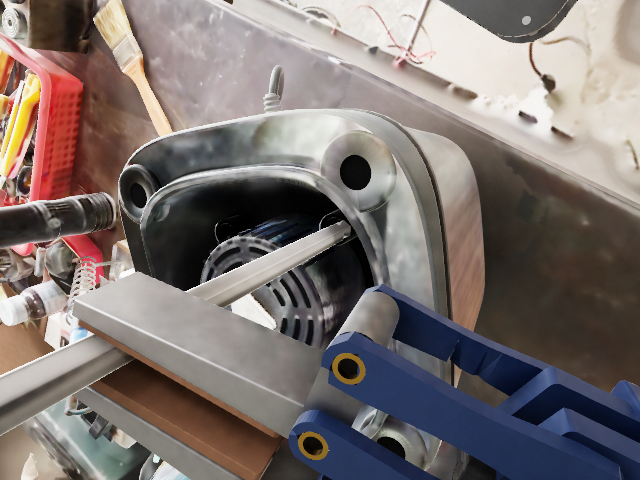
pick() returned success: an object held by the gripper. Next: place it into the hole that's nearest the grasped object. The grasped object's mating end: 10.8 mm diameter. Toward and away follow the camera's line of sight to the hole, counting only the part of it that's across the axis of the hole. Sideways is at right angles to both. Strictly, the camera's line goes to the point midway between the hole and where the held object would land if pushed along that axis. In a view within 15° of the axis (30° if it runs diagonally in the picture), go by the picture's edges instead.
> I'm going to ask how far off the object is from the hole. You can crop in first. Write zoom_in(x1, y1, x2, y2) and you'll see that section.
zoom_in(280, 160, 380, 260)
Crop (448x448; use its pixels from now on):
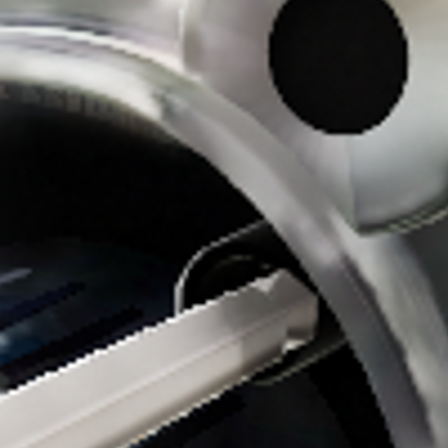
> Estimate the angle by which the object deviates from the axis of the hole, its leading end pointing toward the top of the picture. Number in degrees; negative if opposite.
0
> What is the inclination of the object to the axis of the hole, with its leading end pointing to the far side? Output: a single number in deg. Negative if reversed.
8
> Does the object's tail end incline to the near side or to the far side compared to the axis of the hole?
Near side
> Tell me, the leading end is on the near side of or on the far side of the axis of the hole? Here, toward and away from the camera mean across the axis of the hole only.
Near side
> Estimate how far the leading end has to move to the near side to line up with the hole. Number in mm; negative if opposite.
-8.1
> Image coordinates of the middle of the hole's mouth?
[241, 313]
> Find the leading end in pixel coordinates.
[291, 306]
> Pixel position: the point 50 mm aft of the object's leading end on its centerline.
[137, 384]
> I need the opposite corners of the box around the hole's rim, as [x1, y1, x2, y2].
[191, 257, 293, 369]
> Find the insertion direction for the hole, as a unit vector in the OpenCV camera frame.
[0.48, -0.25, 0.84]
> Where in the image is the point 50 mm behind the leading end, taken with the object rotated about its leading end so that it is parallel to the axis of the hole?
[90, 411]
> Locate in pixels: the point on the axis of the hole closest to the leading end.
[235, 316]
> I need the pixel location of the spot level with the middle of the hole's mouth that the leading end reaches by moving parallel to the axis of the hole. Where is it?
[296, 303]
